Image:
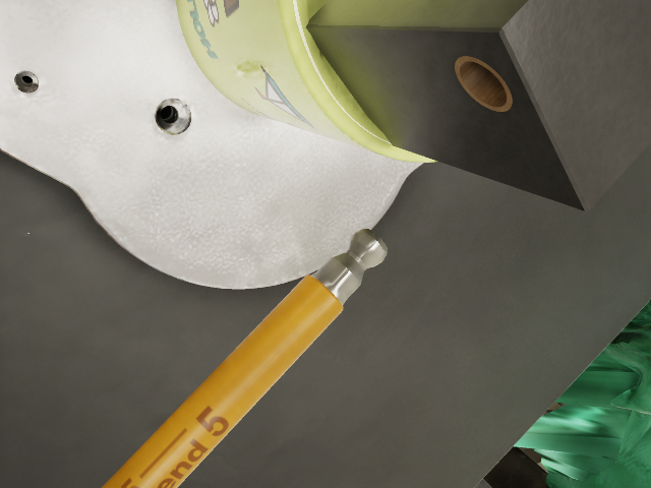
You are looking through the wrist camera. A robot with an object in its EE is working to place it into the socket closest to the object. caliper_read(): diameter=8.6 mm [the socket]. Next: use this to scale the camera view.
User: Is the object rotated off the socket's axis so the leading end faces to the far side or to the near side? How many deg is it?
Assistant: 5 degrees to the far side
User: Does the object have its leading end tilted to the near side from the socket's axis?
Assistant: no
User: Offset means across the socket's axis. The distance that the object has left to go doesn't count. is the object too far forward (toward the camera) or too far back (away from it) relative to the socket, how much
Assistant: too far back, 9.1 mm
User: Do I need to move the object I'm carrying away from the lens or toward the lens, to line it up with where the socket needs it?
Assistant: I need to move it toward the lens.
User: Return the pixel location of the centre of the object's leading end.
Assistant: [376, 238]
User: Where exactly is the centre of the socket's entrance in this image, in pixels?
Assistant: [482, 84]
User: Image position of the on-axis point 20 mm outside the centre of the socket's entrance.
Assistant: [388, 184]
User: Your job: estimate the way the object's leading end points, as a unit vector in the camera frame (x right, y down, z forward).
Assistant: [0.68, -0.71, 0.17]
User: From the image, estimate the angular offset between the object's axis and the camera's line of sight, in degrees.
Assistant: 76
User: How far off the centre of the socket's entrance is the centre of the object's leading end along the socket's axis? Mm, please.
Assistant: 25.5 mm
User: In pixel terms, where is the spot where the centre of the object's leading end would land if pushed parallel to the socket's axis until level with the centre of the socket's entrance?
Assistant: [483, 123]
